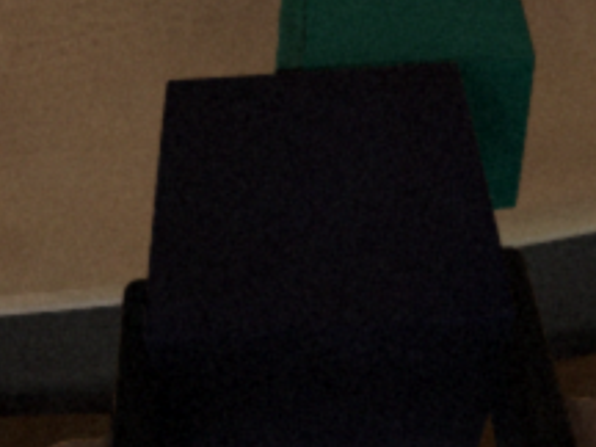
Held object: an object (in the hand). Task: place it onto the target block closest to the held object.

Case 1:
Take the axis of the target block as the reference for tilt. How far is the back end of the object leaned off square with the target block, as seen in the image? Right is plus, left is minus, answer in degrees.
3°
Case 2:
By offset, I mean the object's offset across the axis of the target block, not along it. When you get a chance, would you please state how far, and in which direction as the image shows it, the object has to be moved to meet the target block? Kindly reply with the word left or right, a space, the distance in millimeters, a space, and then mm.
right 17.0 mm
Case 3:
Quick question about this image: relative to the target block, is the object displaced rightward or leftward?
It's displaced leftward.
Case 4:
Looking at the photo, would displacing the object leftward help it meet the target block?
No
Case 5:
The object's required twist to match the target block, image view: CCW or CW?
CCW
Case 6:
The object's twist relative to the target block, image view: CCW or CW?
CW
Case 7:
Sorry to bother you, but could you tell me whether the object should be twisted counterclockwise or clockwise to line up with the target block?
Counterclockwise
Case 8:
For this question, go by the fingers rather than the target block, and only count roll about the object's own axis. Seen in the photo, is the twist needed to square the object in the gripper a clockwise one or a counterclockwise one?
It's a counterclockwise twist.
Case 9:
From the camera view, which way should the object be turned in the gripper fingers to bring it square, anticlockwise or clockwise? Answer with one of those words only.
anticlockwise
